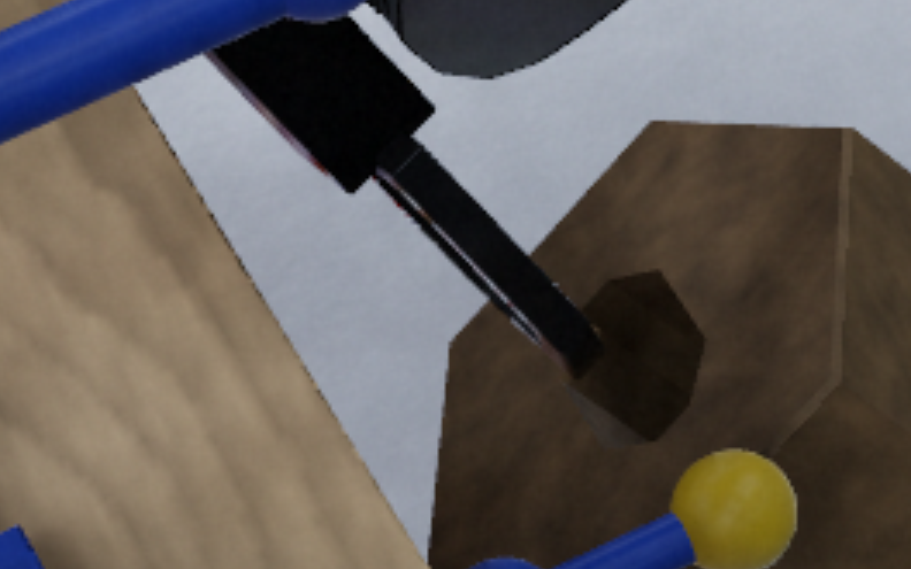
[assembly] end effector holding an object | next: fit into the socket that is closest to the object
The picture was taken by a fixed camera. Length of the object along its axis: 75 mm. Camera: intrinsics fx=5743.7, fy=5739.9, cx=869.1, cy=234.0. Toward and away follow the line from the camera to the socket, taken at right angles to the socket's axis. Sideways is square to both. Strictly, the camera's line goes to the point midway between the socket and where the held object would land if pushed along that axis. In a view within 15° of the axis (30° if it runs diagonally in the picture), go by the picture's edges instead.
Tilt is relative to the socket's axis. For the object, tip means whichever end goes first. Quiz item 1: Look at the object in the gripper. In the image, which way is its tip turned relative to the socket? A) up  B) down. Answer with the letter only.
B
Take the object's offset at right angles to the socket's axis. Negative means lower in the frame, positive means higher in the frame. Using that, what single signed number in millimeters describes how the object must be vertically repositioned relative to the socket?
+2 mm
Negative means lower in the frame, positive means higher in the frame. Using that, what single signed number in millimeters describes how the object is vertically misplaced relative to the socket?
-2 mm
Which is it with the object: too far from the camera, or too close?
Too close to the camera, 1 mm.
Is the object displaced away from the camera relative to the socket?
No
